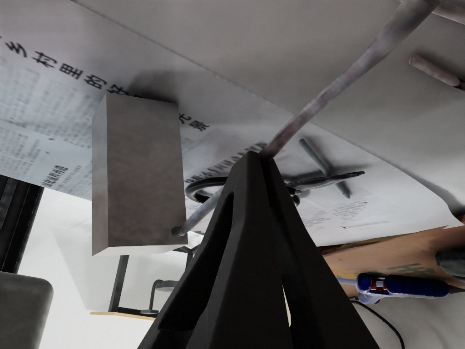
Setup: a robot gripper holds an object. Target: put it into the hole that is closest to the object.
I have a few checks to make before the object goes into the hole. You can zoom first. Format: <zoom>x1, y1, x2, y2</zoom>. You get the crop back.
<zoom>130, 170, 230, 270</zoom>
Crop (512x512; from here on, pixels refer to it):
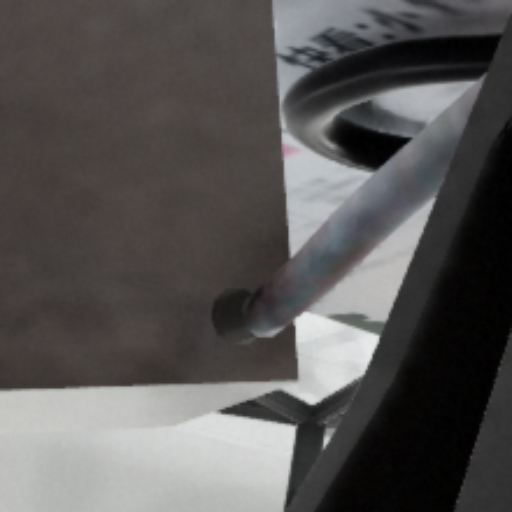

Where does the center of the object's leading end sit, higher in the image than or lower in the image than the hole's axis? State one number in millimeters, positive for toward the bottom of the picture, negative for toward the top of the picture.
+1

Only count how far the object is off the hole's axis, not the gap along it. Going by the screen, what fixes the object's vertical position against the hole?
Bring it higher

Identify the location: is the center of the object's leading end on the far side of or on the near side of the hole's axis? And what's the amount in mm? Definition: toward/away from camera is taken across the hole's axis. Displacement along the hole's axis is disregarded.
0 mm

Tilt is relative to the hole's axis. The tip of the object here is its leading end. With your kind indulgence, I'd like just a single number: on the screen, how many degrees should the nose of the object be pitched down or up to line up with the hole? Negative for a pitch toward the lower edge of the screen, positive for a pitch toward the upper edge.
+9.2°

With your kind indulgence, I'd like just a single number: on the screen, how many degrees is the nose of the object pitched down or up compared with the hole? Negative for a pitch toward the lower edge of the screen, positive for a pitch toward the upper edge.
-9.2°

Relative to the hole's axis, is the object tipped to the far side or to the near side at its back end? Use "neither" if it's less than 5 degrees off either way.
neither

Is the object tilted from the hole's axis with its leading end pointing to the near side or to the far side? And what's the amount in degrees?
far side, 0.2 degrees

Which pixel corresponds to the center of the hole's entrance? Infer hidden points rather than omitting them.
[238, 316]

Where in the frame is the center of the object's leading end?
[263, 315]

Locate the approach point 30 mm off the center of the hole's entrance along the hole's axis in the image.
[370, 258]

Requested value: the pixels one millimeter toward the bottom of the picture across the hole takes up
9.8

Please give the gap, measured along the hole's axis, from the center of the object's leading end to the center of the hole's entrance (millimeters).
6 mm

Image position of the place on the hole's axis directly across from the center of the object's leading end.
[262, 305]

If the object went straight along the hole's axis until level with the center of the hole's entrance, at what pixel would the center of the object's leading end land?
[239, 325]
